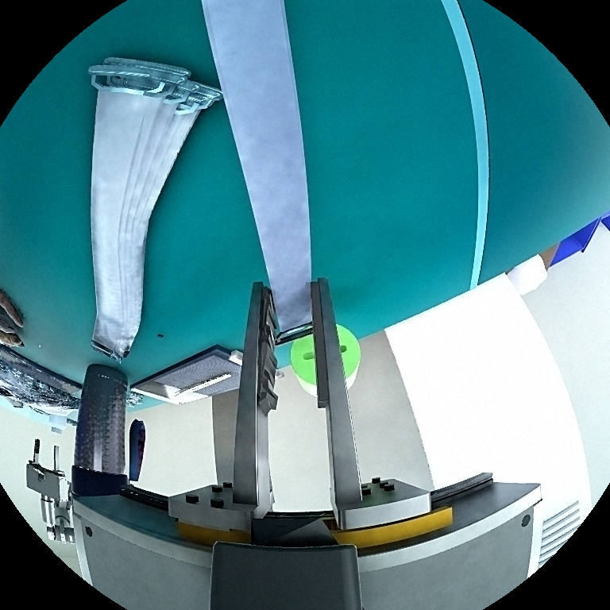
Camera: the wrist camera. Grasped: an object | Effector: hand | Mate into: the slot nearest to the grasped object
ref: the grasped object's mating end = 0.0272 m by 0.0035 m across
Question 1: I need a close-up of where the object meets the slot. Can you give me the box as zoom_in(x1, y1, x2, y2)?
zoom_in(220, 160, 430, 370)
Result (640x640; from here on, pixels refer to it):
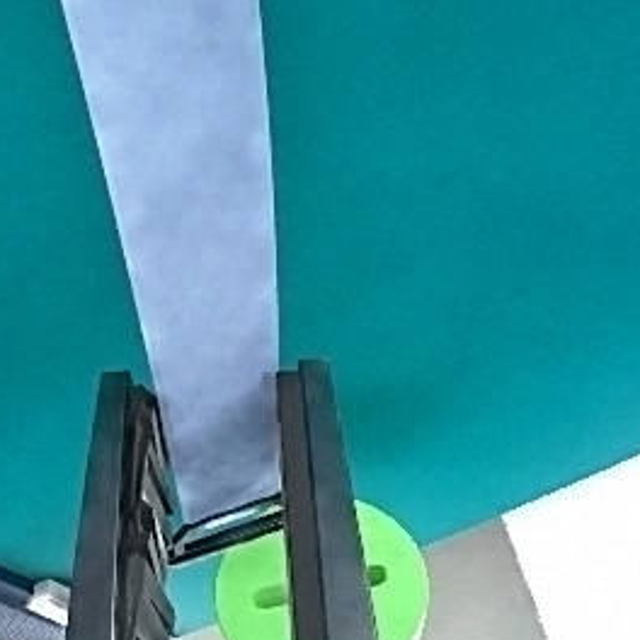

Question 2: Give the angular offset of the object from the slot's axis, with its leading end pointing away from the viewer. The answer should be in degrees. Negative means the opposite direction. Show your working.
Leading end at [237, 542]
50 mm back along its center line: [195, 363]
If it were straight, that would be at [182, 361]
The difference has a component of 4.3 px toward the viewer
At about 5.84 px/mm, that's 4.3 / 5.84 = 0.7 mm
Its back end leans asin(0.7 / 50) = 1° that way, so its leading end points away from the viewer
Answer: 1

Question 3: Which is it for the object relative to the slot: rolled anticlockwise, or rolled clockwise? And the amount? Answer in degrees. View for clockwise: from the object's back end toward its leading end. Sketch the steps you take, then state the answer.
Across its leading end, its midline runs from [167, 567] to [306, 518]
Matched to the slot, that would run from [164, 555] to [309, 529]
So it's rolled about 10° anticlockwise
Answer: 10° anticlockwise

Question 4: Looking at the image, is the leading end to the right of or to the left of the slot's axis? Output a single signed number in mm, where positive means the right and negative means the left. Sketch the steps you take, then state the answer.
Leading end at [237, 542], slot at [320, 586]
Gap along the axis ≈ 24.7 mm
Pushed straight in, it lands at [253, 595]
Its miss has a component of 67.2 px to the left
Scale that way ≈ 4.78 px/mm
Offset = 67.2 / 4.78 = 14.1 mm
Answer: -14.1

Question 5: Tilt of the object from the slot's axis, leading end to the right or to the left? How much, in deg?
2° left

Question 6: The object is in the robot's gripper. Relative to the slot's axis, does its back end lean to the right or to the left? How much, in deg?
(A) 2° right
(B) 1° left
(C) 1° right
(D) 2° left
A

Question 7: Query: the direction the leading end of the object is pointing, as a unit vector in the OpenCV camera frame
[0.08, 0.56, 0.82]
